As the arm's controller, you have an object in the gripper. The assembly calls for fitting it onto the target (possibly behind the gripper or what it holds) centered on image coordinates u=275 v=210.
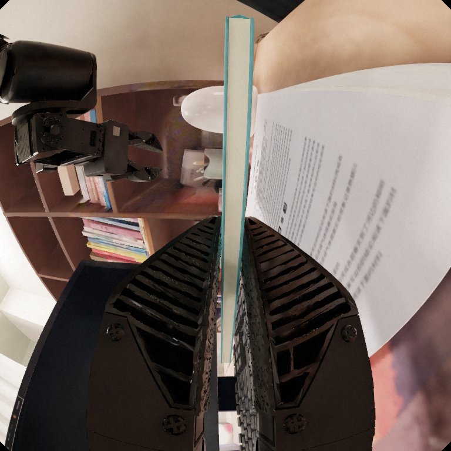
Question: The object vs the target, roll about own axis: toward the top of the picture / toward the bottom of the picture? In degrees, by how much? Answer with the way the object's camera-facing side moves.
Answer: 0°
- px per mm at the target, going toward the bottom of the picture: 1.1
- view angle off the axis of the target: 73°
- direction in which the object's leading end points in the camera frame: [1.00, 0.02, 0.00]
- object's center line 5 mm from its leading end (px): (226, 174)

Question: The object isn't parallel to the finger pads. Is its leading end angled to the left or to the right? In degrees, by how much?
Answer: Hard to tell from this view: probably between 69° right and 99° right. A closer look or another angle would help.

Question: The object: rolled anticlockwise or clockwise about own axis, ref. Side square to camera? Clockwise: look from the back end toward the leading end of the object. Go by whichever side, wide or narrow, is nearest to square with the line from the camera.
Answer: clockwise

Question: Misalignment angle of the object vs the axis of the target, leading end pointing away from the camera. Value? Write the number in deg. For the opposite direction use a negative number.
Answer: -3
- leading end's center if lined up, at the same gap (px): (228, 208)

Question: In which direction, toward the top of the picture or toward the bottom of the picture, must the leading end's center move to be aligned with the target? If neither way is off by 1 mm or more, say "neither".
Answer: down

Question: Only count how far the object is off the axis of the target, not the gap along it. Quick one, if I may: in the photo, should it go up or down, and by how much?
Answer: Down, 28 mm
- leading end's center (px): (232, 174)
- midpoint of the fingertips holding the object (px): (231, 221)

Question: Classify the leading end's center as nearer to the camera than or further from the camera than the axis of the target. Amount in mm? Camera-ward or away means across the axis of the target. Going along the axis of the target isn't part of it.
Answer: Can't tell exactly from this view: probably between 30 mm nearer and 17 mm nearer. A closer look or another angle would help.
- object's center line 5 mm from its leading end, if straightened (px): (226, 174)
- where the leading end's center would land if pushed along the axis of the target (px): (285, 178)
